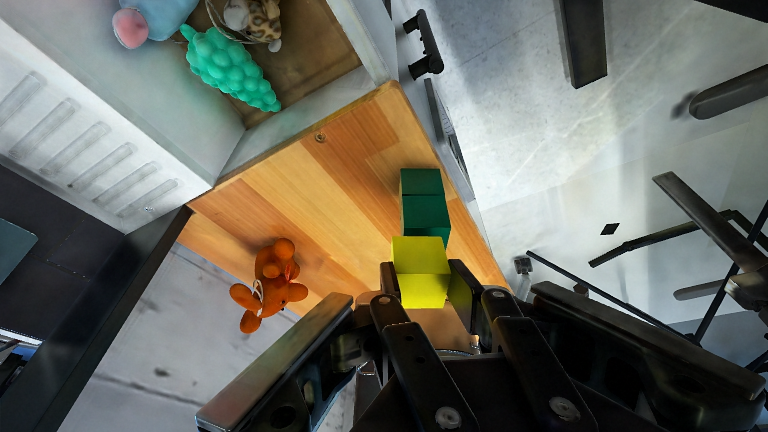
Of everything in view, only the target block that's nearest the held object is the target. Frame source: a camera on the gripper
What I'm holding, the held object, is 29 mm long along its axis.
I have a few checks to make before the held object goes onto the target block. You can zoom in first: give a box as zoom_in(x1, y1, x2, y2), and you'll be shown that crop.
zoom_in(350, 200, 470, 320)
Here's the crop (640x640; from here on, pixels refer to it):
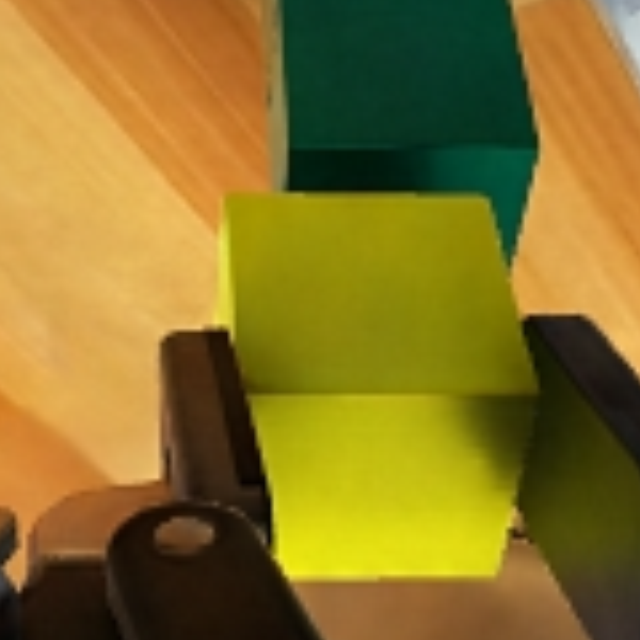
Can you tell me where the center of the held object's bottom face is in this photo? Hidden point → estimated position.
(344, 287)
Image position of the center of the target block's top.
(402, 228)
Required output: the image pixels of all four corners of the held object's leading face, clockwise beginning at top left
(223, 190), (489, 192), (454, 374), (211, 374)
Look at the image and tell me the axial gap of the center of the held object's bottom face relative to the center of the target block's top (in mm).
10.8
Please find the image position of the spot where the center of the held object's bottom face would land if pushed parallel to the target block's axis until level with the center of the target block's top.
(338, 214)
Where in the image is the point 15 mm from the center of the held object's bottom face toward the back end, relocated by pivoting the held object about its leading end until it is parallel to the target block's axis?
(354, 398)
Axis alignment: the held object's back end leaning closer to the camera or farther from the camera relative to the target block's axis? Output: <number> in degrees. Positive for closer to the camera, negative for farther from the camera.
8.5
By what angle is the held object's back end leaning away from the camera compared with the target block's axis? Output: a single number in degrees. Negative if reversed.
-8.5
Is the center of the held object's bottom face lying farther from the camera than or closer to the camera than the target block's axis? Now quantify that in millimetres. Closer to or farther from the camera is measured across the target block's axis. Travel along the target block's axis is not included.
3.8 mm closer
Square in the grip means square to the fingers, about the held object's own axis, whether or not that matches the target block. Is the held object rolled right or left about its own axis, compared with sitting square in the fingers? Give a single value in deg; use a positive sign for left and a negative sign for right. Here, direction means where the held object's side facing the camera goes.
-1.2
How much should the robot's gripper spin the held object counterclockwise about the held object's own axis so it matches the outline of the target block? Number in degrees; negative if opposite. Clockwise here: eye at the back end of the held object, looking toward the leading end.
1.6
